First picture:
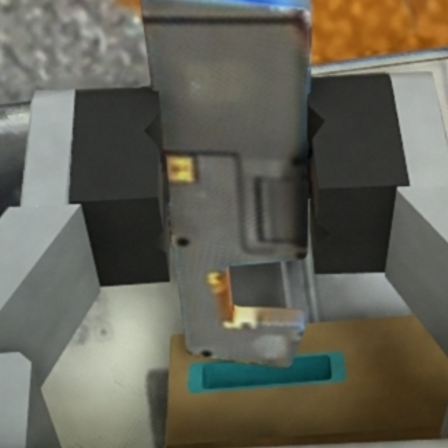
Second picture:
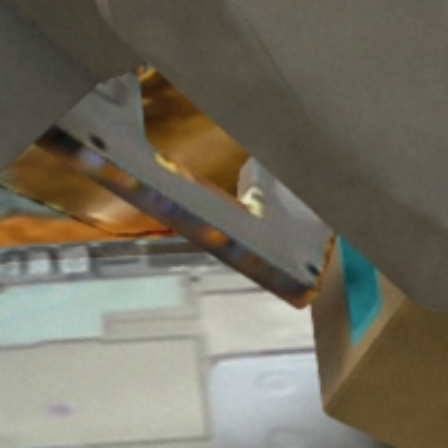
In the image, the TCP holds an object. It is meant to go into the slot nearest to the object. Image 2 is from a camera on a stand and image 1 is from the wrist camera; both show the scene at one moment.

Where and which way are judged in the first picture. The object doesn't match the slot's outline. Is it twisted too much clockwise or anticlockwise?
clockwise

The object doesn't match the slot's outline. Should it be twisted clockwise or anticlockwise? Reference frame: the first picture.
anticlockwise

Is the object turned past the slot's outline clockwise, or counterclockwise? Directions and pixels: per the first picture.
clockwise

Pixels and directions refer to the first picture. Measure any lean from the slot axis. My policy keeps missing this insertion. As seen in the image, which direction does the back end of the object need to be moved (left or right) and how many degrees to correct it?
Left, 5 degrees

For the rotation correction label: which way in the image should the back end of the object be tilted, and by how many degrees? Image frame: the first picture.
Left, 5°

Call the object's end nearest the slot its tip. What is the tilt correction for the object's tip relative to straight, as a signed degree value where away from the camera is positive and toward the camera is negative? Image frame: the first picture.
-6°

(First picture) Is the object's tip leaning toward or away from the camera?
It's leaning away from the camera.

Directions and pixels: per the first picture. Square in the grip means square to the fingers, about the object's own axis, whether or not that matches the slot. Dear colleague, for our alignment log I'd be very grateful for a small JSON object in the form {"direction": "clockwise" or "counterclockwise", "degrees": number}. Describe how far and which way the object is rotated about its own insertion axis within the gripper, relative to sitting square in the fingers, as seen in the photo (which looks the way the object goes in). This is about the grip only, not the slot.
{"direction": "clockwise", "degrees": 7}

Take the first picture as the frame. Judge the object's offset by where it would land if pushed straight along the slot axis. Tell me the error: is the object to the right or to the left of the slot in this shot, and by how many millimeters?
To the left, 3 millimeters

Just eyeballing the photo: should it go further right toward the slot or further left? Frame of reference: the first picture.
It should go further right.
